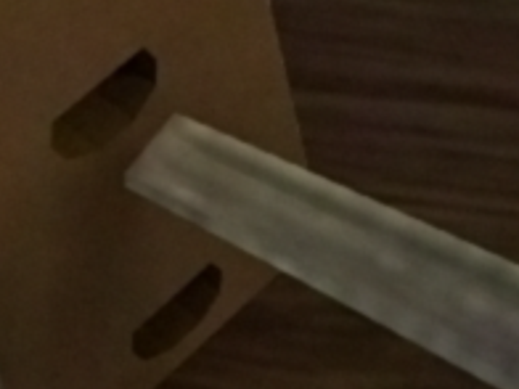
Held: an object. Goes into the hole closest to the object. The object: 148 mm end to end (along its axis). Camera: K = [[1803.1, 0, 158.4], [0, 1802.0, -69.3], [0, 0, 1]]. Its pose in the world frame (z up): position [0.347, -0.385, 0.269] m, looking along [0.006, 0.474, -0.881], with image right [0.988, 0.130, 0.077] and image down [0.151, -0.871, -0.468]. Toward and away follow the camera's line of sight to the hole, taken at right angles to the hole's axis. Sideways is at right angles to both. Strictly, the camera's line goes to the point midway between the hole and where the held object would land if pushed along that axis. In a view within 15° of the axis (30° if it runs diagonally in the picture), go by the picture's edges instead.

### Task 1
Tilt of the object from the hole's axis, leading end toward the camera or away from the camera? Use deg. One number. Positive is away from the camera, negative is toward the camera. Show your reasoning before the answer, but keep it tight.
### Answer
If it were straight, the object would be seen about 56° from end-on
It's seen about 61° from end-on
Its rear end leans 61 - 56 = 5° away from the camera, so its leading end points toward the camera
Answer: -5
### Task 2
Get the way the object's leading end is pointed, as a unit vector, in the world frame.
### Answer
[-0.83, 0.42, -0.37]
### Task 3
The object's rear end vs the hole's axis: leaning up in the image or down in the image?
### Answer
up
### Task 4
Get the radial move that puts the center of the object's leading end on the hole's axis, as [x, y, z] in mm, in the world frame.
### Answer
[0.2, 0.4, 0.2]
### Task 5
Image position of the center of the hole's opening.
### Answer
[107, 110]
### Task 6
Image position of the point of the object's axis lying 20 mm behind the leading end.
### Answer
[312, 229]
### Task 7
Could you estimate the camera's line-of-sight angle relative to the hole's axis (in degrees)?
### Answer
54
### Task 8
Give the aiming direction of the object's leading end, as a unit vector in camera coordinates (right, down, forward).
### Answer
[-0.79, -0.32, 0.52]
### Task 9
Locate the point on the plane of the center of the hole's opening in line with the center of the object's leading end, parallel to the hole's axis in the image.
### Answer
[104, 113]
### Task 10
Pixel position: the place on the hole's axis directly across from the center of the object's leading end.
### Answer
[156, 148]
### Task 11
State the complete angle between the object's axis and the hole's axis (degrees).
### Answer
11
